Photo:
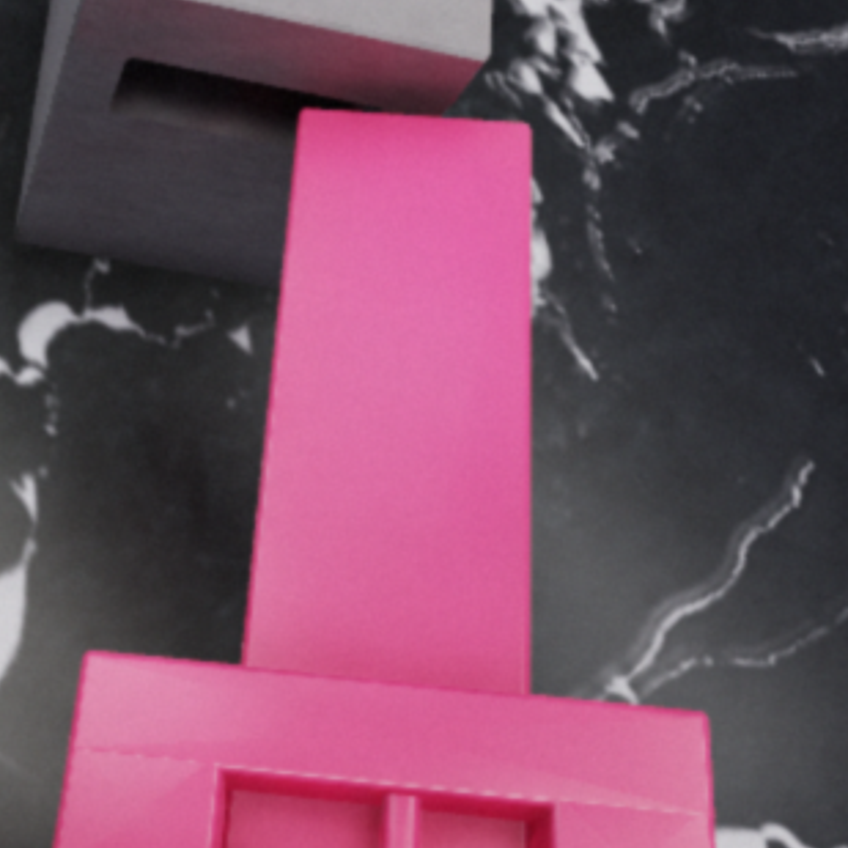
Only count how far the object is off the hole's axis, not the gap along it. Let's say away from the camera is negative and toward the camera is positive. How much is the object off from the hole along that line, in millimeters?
+3.4 mm
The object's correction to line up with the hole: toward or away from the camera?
Away
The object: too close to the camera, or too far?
Too close
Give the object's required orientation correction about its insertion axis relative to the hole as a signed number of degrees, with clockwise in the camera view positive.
15.7°
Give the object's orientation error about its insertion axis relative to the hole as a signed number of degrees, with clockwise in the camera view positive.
-15.7°
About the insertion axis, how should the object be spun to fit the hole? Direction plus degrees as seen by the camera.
CW 15.7°
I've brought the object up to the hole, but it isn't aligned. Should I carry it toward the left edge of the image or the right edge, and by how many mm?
The left edge, 19.0 mm
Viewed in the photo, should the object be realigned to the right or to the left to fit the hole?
Left
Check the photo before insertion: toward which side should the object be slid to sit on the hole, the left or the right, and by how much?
The left, 19.0 mm
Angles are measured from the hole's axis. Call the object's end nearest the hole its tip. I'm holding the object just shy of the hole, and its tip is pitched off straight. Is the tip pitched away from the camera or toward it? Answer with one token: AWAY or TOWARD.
AWAY
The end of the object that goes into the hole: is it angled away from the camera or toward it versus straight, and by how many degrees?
Away from the camera, 11.3°
